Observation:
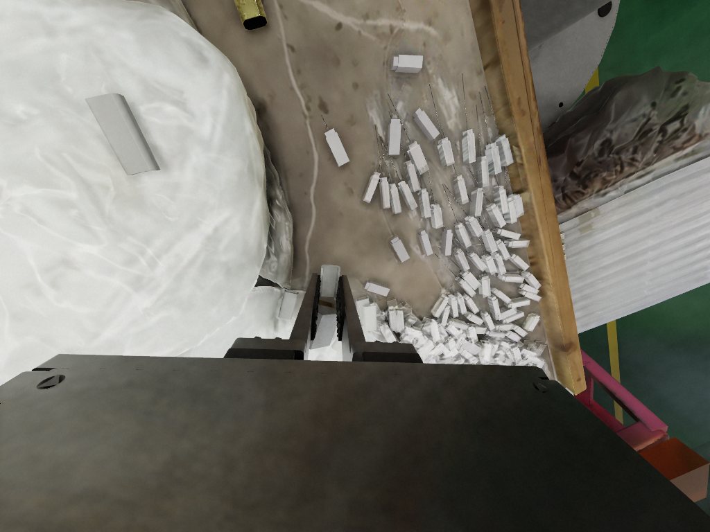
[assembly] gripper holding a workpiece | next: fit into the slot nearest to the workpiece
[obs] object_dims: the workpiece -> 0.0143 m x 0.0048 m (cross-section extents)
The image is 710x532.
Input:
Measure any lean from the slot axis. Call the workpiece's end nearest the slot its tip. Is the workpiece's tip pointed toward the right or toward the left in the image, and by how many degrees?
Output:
Toward the right, 9.5°
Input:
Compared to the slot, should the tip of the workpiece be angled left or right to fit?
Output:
Left.
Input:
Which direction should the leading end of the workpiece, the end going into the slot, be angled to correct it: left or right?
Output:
left
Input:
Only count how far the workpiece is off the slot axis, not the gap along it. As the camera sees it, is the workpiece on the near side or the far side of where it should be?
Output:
the far side
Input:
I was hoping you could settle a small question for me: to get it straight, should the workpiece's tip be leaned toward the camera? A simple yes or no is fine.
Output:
Yes
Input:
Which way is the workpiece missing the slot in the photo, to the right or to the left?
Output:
It's missing it to the right.
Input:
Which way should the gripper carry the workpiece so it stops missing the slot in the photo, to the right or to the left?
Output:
It should carry it to the left.
